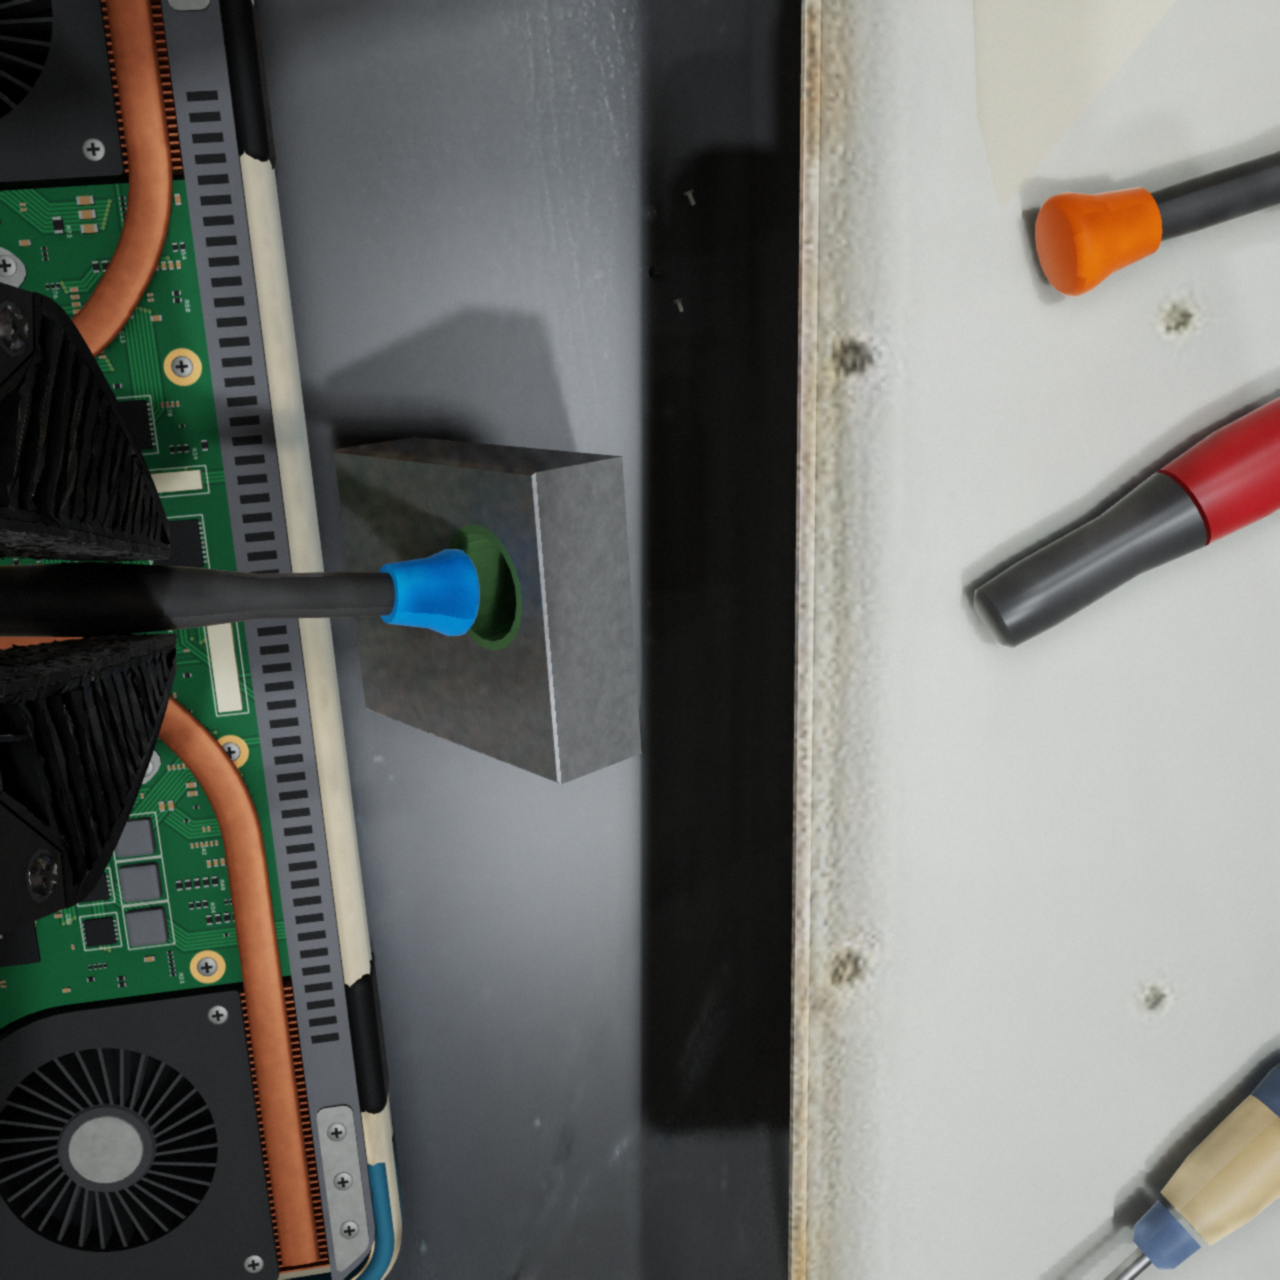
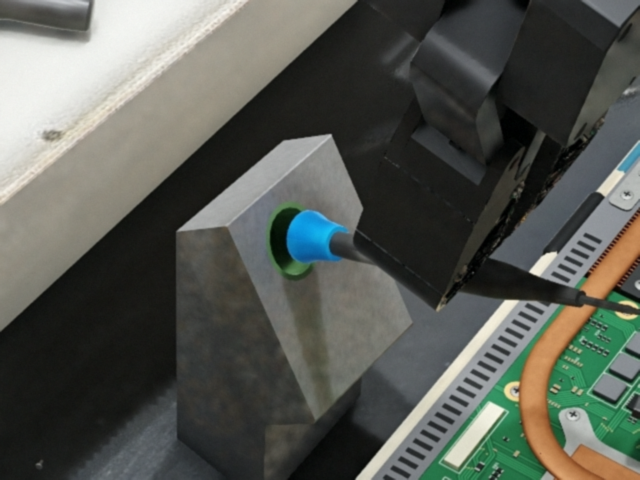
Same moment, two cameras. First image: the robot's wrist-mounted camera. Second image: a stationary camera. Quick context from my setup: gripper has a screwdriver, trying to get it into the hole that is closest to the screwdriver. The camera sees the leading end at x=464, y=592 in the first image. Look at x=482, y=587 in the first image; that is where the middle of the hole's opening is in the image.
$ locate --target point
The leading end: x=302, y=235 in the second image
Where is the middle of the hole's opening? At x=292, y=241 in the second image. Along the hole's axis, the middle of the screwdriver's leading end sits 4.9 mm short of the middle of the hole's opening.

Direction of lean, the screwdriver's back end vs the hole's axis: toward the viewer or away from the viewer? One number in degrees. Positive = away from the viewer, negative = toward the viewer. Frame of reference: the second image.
-4
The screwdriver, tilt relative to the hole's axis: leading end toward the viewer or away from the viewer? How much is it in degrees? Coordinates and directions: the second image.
away, 4°
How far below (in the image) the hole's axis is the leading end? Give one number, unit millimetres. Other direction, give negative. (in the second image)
-1.2
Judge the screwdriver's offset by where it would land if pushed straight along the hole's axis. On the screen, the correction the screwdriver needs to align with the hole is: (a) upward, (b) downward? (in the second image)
(b) downward
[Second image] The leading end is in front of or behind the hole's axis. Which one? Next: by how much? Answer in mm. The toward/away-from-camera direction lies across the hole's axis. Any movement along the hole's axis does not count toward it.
in front, 1.1 mm
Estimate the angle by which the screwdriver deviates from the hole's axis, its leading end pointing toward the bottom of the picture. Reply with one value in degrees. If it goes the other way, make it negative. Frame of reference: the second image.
-13
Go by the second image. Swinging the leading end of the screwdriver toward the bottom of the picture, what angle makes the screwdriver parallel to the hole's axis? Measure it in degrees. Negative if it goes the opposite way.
13
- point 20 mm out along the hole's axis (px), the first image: x=381, y=613
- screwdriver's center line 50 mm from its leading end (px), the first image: x=149, y=598
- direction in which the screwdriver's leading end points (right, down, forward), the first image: [0.85, -0.04, 0.53]
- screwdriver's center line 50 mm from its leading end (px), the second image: x=438, y=266
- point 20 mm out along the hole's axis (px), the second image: x=347, y=235
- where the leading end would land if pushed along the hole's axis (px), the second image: x=289, y=237
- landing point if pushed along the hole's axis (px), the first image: x=487, y=586
